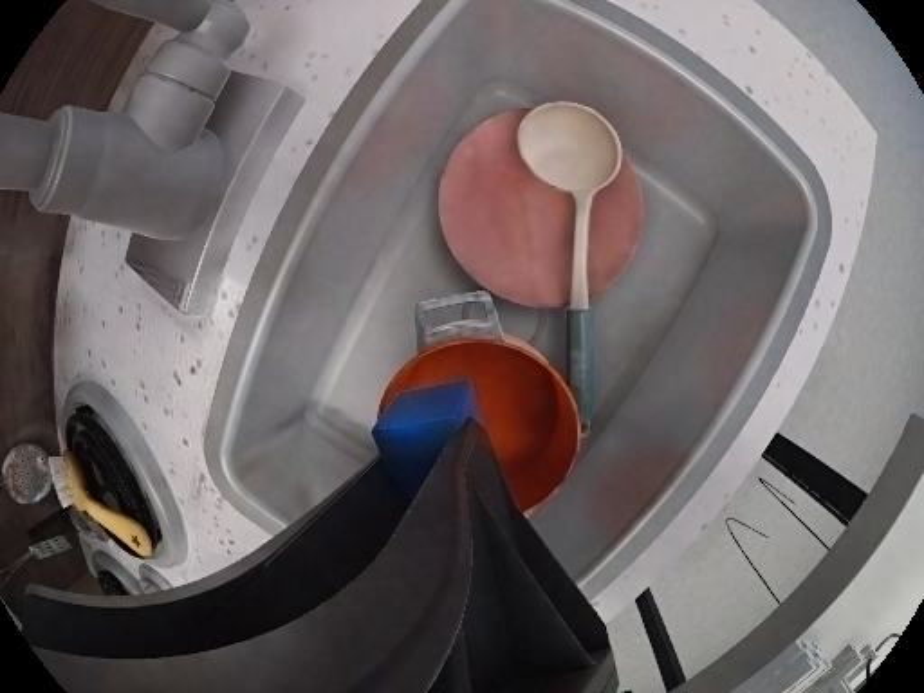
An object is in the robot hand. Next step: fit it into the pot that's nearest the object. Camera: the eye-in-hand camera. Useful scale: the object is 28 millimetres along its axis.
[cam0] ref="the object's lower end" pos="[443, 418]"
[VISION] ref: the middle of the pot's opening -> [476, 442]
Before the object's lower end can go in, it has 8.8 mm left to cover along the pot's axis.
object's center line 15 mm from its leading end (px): [435, 440]
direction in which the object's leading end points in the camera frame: [0.15, -0.31, 0.94]
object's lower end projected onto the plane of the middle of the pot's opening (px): [447, 410]
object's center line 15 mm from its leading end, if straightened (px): [437, 435]
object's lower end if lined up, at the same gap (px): [475, 452]

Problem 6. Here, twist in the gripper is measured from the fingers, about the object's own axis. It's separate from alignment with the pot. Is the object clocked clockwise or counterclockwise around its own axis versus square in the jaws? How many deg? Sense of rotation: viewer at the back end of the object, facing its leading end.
12 degrees clockwise

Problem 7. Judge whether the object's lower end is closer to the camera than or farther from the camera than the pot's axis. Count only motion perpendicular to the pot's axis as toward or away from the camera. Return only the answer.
closer

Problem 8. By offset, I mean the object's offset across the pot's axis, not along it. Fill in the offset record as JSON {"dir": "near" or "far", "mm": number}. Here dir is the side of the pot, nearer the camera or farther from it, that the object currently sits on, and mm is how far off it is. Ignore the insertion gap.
{"dir": "near", "mm": 11}

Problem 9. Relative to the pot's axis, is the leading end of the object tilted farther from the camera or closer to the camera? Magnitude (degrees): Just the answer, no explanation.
8 degrees closer

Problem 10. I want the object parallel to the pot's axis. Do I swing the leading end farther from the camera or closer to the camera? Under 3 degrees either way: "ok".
farther
